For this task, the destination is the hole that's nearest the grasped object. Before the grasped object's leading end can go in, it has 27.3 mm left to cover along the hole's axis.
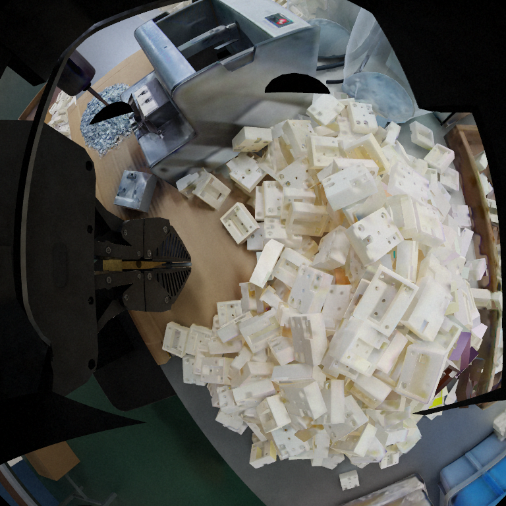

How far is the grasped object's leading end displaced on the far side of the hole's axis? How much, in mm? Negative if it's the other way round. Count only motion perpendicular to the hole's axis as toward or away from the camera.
-2

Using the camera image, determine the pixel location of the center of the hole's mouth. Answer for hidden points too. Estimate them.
(138, 263)

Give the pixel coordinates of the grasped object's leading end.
(162, 264)

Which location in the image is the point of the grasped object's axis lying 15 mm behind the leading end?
(177, 264)

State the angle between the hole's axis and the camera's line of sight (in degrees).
55

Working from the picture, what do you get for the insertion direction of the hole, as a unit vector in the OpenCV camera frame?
[-0.98, 0.13, 0.13]

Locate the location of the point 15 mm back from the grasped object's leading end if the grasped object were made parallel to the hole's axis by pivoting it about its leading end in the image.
(177, 262)

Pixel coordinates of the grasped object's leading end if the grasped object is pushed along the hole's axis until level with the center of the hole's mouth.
(138, 267)
